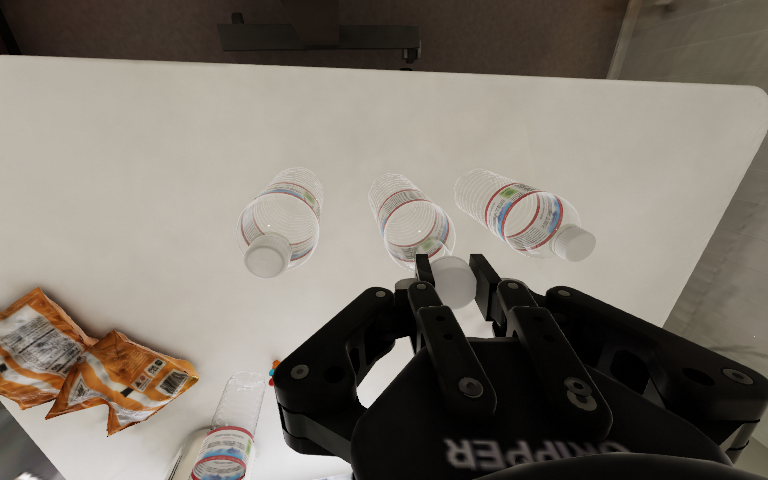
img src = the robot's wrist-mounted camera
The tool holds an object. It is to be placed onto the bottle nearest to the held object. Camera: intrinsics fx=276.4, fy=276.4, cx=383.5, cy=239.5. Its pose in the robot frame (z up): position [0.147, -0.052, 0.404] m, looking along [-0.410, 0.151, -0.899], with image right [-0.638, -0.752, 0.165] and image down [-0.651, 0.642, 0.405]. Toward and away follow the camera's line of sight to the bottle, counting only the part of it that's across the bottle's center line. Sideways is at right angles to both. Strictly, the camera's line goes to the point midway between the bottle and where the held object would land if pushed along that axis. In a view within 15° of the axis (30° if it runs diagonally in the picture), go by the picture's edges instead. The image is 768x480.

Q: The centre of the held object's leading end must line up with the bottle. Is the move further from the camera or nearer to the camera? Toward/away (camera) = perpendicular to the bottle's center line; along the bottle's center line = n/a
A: further
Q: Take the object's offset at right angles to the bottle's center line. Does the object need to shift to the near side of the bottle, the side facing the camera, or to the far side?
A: far
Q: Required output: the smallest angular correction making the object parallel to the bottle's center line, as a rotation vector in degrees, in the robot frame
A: [6, -11, 0]
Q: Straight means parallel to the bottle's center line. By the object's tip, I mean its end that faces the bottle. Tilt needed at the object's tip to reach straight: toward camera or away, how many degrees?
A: Toward, 11°
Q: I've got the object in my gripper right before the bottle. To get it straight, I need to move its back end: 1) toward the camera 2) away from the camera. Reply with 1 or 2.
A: 2
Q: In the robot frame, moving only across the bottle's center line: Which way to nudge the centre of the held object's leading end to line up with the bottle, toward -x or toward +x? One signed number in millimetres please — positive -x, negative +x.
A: 14.9
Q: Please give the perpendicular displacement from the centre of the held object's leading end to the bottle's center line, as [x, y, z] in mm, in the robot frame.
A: [-14.9, 1.6, 0.0]
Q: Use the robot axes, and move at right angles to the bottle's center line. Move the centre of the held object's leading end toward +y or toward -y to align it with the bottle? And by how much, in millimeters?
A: +y, 1.6 mm
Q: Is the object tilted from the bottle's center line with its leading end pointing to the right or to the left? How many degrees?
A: right, 7 deg
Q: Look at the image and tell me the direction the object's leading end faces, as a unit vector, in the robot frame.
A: [-0.19, -0.10, -0.98]
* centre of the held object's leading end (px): (447, 277)
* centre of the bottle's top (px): (431, 253)
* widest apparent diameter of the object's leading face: 48 px
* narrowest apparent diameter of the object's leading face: 41 px
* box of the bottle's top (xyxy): [413, 237, 449, 269]
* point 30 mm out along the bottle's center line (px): (444, 273)
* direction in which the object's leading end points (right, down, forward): [0.04, -0.33, 0.94]
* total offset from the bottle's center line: 14.9 mm
